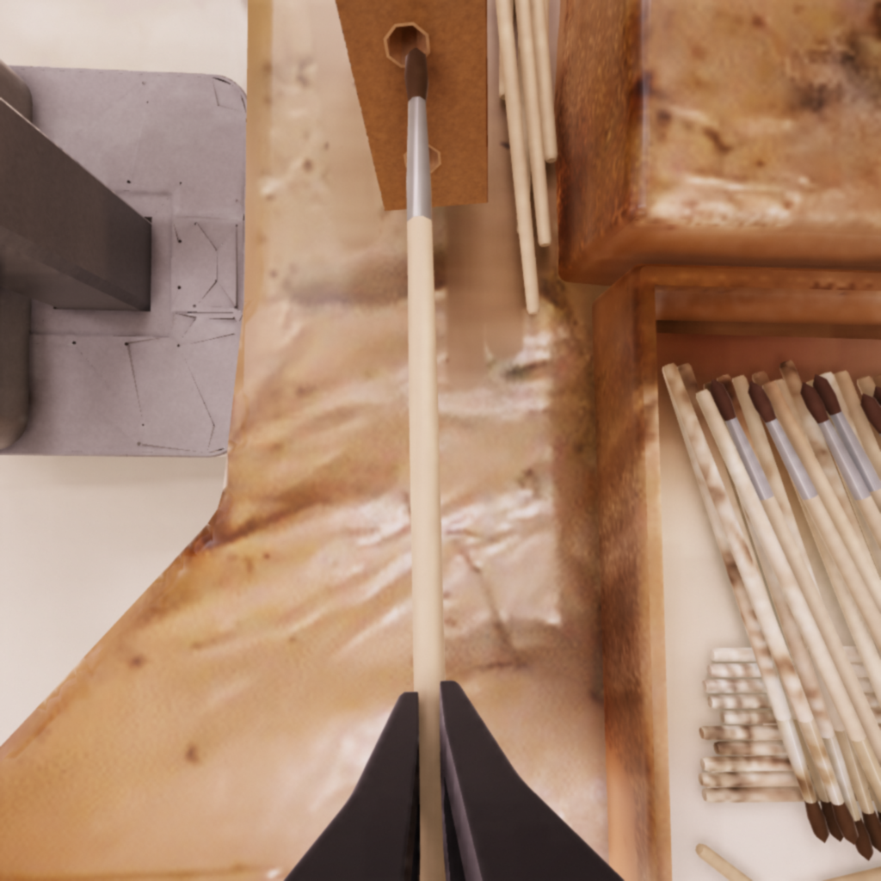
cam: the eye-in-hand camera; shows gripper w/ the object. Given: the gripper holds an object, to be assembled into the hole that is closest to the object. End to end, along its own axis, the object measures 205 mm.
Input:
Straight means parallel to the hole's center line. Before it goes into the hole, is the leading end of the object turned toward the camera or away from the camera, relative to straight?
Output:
toward

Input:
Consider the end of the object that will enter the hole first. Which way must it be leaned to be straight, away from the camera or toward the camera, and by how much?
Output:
Away from the camera, 5°

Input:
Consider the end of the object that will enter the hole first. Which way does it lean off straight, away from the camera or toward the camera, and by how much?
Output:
Toward the camera, 5°

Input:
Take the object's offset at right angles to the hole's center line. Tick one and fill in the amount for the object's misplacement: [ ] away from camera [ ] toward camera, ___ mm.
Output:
Toward camera, 0.6 mm

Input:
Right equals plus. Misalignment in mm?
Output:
2.3 mm

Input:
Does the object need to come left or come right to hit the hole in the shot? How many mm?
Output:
Left, 2.3 mm
